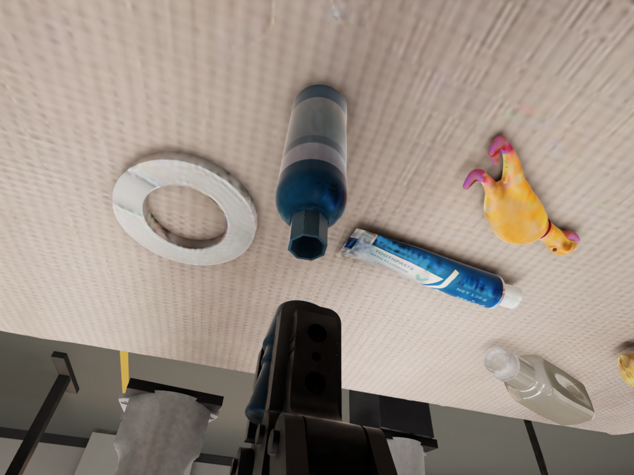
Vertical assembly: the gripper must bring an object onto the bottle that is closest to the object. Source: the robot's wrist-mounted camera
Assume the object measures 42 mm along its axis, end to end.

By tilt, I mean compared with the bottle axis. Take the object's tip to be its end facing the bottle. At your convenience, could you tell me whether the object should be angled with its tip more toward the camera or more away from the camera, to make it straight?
Toward

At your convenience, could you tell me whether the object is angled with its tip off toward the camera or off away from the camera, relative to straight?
Away

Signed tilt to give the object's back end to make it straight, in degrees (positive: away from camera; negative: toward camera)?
+4°

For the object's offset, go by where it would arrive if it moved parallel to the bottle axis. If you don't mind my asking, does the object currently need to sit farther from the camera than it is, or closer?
closer

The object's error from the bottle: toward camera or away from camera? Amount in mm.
Away from camera, 2 mm.

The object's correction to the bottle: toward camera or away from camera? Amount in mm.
Toward camera, 2 mm.

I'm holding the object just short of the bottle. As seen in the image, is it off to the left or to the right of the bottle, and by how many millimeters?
To the right, 1 mm

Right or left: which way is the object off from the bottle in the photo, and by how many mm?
Right, 1 mm

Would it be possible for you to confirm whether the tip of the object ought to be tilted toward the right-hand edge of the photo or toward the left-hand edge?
It ought to be tilted toward the left-hand edge.

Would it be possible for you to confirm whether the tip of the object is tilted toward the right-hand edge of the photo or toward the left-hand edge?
It is tilted toward the right-hand edge.
